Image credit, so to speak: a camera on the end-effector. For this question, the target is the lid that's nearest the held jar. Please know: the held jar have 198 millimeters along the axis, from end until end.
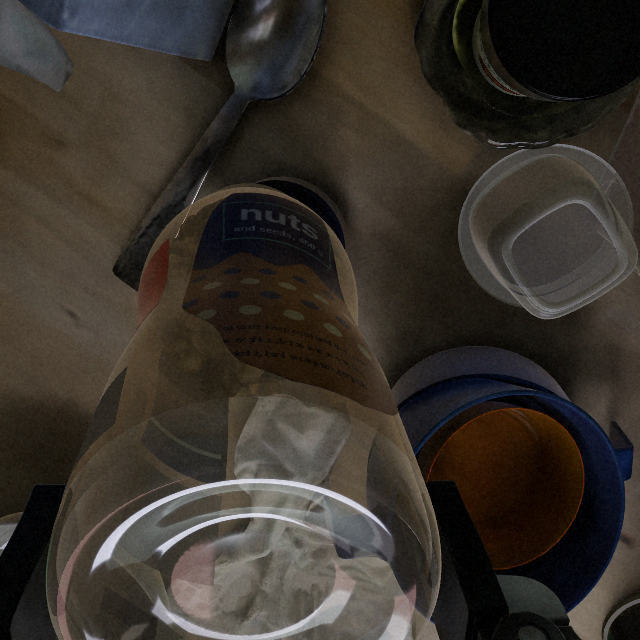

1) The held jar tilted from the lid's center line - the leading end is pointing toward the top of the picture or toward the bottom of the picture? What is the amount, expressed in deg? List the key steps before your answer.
Leading end at (249, 247)
50 mm back along its center line: (249, 289)
If it were straight, that would be at (217, 275)
The difference has a component of 14.7 px toward the bottom of the picture
At about 2.43 px/mm, that's 14.7 / 2.43 = 6.0 mm
Its tail end leans asin(6.0 / 50) = 7° that way, so its leading end points toward the top of the picture
Final answer: up, 7 degrees
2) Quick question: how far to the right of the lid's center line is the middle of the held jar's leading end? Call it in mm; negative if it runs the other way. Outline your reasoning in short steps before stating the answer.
Leading end at (249, 247), lid at (278, 248)
Gap along the axis ≈ 13.7 mm
Pushed straight in, it lands at (257, 240)
Its miss has a component of 21.1 px to the left
Scale that way ≈ 1.99 px/mm
Offset = 21.1 / 1.99 = 10.6 mm
Final answer: -10.6
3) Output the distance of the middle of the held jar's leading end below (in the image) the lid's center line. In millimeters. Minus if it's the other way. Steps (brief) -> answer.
Leading end at (249, 247), lid at (278, 248)
Gap along the axis ≈ 13.7 mm
Pushed straight in, it lands at (257, 240)
Its miss has a component of 6.9 px toward the top of the picture
Scale that way ≈ 2.01 px/mm
Offset = 6.9 / 2.01 = 3.4 mm
Final answer: -3.4
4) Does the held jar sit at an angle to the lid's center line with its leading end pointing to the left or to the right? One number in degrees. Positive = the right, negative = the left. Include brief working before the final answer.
Leading end at (249, 247)
50 mm back along its center line: (249, 289)
If it were straight, that would be at (217, 275)
The difference has a component of 30.4 px to the right
At about 2.44 px/mm, that's 30.4 / 2.44 = 12.5 mm
Its tail end leans asin(12.5 / 50) = 14° that way, so its leading end points to the left
Final answer: -14
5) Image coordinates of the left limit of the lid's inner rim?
(216, 246)
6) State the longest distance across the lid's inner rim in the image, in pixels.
128 px
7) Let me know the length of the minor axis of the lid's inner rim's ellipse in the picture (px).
119 px
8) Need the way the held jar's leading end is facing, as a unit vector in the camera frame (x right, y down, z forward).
[-0.10, -0.44, 0.89]
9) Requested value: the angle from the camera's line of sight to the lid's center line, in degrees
18 degrees
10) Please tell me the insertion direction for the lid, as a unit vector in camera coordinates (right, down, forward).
[0.15, -0.33, 0.93]
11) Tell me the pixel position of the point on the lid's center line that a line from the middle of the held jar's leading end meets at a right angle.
(272, 255)
